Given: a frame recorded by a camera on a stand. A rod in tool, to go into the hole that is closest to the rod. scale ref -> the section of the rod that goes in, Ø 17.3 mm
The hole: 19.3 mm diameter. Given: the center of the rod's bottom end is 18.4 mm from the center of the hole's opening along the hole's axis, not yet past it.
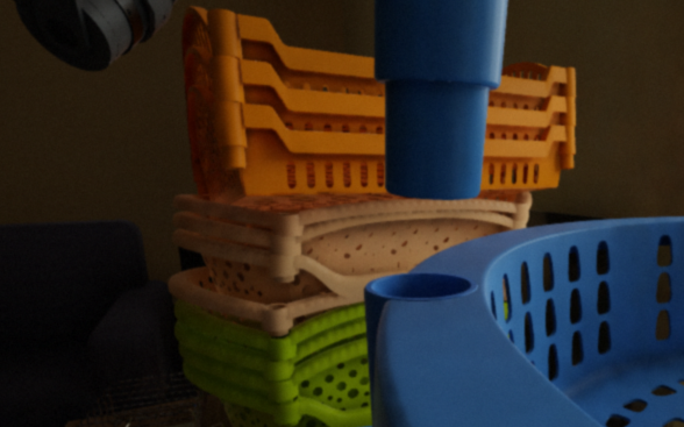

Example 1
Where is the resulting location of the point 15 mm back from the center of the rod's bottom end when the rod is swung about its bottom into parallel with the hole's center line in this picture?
(431, 105)
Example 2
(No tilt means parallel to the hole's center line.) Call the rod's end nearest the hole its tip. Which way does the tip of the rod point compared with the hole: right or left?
Left
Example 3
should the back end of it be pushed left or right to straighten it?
left
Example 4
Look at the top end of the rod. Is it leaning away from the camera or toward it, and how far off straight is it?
Toward the camera, 5 degrees
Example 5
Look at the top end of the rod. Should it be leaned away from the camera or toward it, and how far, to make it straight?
Away from the camera, 5 degrees
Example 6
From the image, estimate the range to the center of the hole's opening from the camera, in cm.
9.3 cm
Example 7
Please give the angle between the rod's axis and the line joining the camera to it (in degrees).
82
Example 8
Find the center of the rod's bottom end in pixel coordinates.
(432, 192)
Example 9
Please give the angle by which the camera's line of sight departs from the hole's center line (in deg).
76
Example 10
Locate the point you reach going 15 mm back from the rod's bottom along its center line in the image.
(436, 104)
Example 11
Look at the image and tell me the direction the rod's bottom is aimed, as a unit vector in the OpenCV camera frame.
[-0.05, 0.95, 0.31]
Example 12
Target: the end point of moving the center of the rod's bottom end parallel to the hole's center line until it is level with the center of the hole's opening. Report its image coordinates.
(433, 290)
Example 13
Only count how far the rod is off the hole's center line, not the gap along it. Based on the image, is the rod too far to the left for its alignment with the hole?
No
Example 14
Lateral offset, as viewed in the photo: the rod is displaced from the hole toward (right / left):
Right
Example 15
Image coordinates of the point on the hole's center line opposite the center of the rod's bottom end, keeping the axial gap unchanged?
(420, 191)
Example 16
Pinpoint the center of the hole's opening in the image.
(421, 284)
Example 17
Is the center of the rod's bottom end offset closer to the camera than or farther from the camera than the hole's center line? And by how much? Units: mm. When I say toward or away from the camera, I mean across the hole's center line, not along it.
4.8 mm closer
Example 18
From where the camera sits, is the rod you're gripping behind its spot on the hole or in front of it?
In front
